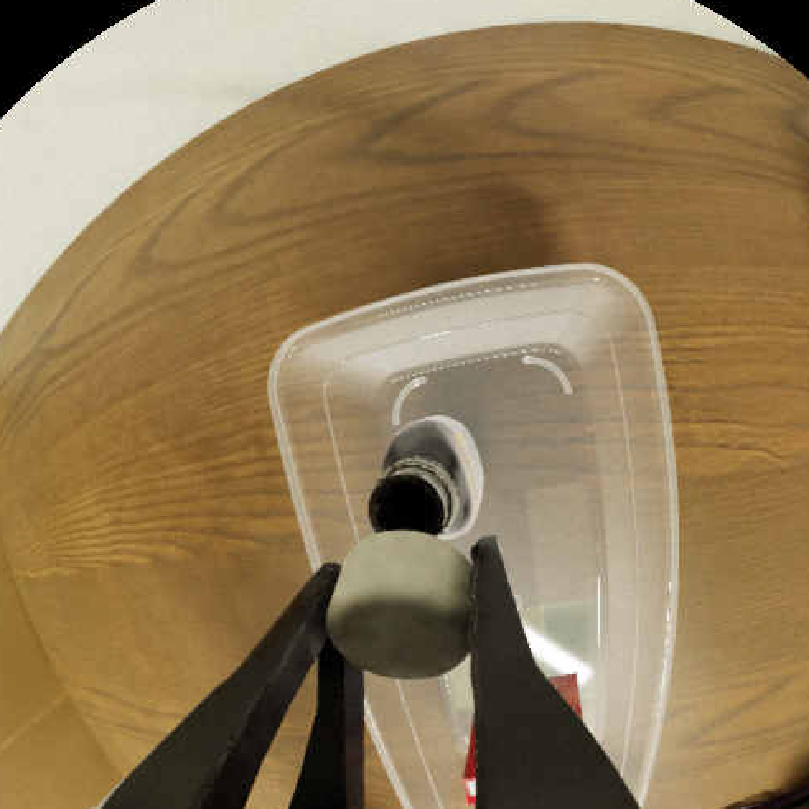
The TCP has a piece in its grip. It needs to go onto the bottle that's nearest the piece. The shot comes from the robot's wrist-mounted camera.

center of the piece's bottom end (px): (408, 584)
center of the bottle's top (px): (405, 513)
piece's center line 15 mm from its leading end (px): (398, 637)
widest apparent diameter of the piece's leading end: 135 px
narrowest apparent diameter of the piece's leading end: 98 px
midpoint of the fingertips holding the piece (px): (413, 565)
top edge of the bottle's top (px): (404, 473)
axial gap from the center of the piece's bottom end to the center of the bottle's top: 39 mm
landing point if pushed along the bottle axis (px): (437, 530)
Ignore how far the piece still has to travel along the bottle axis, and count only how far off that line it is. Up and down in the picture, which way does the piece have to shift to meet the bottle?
Up
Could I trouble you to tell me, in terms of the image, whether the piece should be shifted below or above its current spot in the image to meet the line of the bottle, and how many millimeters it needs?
Above, 5 mm
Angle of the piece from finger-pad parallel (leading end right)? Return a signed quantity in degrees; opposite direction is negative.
0
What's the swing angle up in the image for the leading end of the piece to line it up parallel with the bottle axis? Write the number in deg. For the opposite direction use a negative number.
-17
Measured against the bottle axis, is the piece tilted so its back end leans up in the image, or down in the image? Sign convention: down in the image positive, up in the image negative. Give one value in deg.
+17
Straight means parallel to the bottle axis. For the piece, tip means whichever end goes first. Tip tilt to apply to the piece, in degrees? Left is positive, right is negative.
-5°
